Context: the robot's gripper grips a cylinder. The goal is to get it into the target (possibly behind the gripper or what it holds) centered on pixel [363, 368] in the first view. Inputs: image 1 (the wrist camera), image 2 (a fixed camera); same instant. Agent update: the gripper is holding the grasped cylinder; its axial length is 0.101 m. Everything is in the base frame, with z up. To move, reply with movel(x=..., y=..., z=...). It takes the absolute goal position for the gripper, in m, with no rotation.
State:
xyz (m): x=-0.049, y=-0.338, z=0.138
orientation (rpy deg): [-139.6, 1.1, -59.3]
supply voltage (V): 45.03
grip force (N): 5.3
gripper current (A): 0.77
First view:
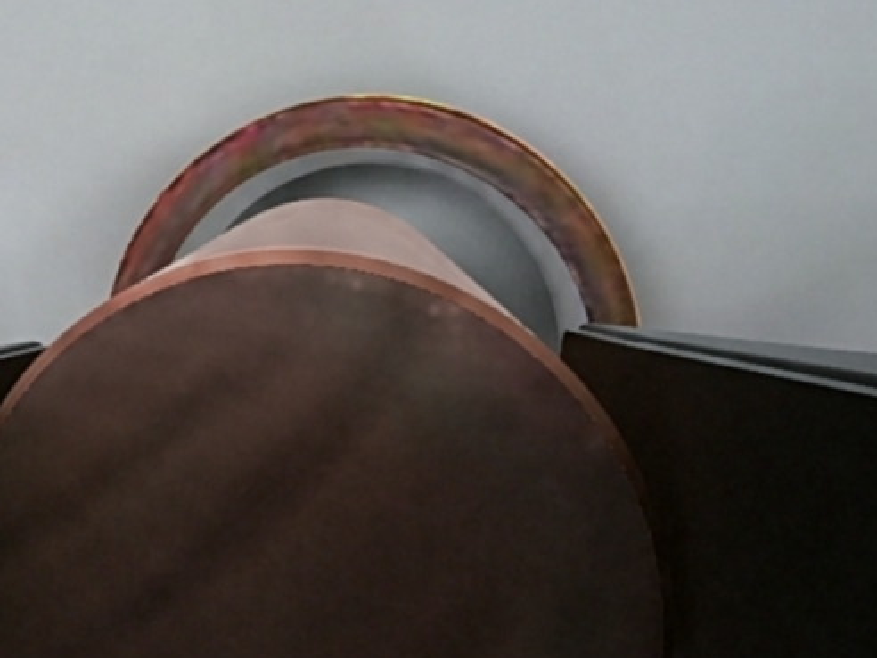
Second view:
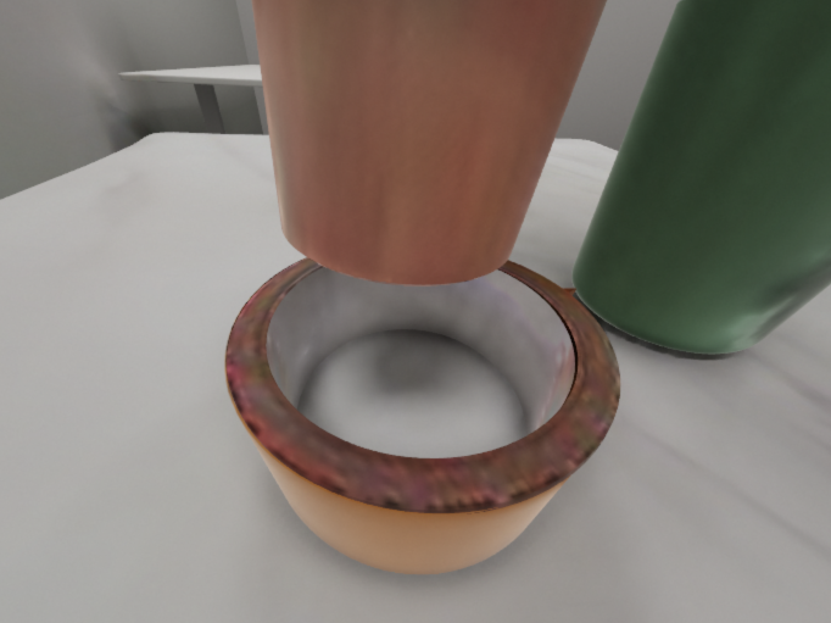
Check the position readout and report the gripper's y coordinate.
-0.338 m
